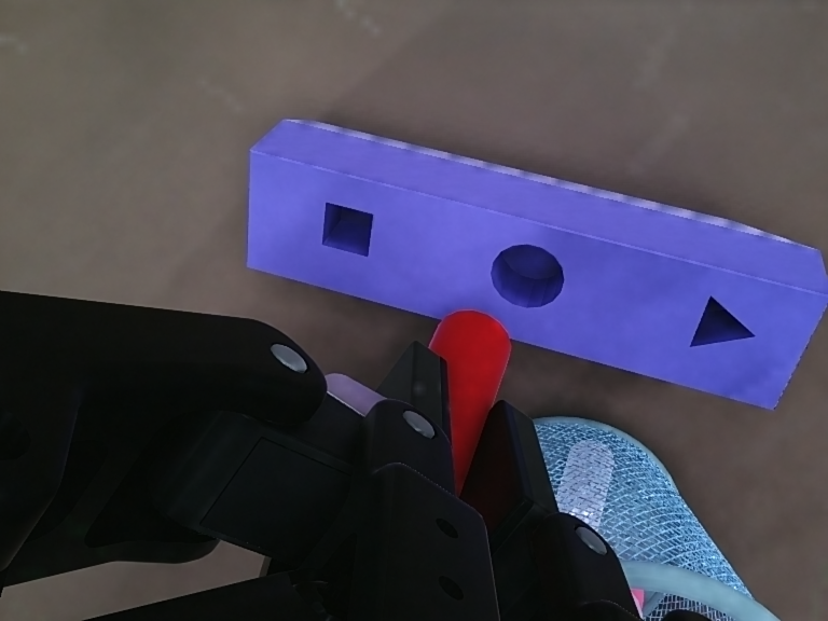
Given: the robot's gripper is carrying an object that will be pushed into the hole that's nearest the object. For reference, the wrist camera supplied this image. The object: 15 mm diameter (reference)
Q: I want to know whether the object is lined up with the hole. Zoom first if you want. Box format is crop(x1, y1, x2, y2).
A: crop(350, 160, 620, 430)
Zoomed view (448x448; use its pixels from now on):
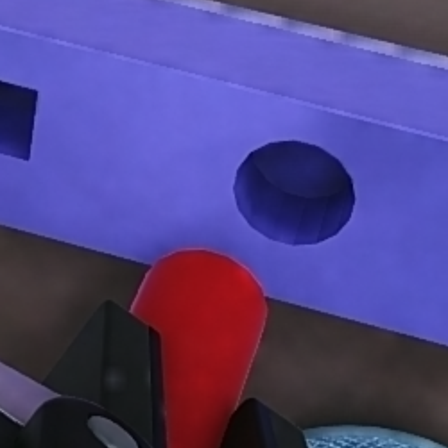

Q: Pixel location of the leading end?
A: (208, 291)

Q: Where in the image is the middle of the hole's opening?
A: (293, 194)

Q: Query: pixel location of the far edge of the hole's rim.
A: (276, 242)

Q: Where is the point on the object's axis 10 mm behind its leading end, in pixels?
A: (185, 349)

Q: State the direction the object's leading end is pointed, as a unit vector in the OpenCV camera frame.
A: [0.31, -0.63, 0.71]

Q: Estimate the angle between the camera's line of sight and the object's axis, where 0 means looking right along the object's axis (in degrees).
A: 45

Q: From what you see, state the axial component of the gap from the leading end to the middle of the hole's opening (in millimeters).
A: 30

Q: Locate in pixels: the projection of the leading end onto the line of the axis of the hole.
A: (254, 318)

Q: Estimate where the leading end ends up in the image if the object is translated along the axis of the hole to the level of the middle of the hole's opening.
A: (252, 170)

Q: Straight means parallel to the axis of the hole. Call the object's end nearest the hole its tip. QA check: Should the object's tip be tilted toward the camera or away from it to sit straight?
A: The tip should be tilted 9° away from the camera.

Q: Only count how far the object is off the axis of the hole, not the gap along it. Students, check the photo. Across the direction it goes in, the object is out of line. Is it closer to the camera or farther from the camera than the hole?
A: Closer

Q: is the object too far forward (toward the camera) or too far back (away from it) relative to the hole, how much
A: too far forward, 2 mm
